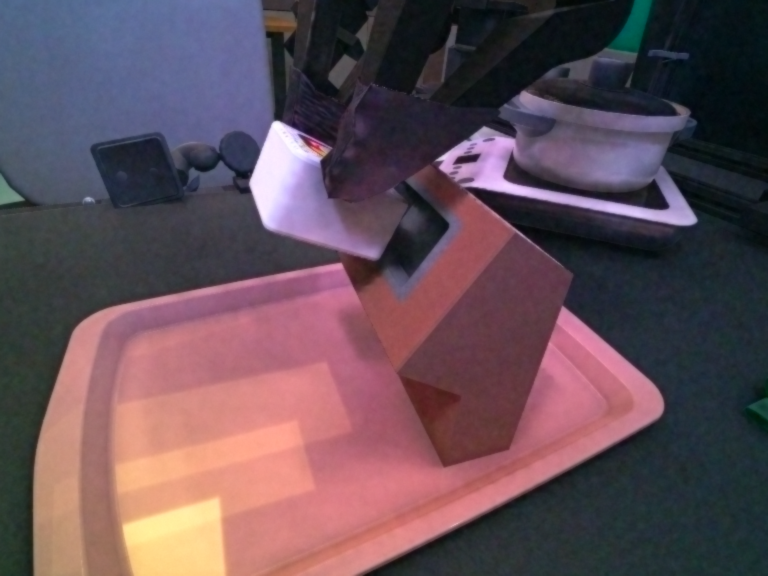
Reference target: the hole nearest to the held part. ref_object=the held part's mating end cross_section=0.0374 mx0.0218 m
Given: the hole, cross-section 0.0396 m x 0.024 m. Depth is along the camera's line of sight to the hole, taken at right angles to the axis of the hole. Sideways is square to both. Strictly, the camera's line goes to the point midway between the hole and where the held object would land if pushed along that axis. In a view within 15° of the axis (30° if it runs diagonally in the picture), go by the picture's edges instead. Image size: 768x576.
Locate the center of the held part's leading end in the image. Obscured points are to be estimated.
(376, 211)
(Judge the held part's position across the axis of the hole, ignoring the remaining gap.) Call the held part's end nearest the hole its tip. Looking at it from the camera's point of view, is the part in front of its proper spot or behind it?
behind
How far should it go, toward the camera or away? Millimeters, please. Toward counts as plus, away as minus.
+9.6 mm
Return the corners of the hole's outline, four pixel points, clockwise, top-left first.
(402, 176), (451, 225), (400, 289), (363, 230)
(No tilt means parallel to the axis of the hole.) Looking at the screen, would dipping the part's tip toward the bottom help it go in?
Yes
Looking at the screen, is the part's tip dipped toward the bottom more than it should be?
No
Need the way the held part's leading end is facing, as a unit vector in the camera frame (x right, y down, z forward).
[0.82, 0.24, 0.53]
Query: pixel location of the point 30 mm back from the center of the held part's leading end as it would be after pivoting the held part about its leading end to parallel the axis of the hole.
(300, 166)
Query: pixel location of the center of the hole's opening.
(401, 228)
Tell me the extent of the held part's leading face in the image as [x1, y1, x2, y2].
[347, 166, 412, 263]
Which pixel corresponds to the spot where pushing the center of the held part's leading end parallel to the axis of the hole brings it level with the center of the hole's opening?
(389, 219)
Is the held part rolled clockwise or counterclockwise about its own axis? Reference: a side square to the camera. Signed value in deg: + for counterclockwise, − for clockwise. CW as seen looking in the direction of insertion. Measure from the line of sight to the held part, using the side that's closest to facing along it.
-13
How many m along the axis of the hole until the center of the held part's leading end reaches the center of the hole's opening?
0.0060 m
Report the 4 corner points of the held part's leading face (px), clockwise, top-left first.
(372, 166), (412, 204), (380, 263), (347, 217)
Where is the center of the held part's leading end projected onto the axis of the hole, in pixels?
(388, 220)
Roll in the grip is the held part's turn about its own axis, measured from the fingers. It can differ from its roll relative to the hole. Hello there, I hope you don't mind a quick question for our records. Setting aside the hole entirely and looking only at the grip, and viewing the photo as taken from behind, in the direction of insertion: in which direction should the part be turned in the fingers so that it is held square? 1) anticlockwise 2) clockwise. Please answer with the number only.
1
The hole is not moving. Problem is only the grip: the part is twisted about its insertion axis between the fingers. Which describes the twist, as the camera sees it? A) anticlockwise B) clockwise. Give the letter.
B
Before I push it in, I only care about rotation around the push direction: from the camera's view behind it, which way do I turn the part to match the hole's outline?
Clockwise
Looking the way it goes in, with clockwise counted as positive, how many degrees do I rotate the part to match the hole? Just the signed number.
+2
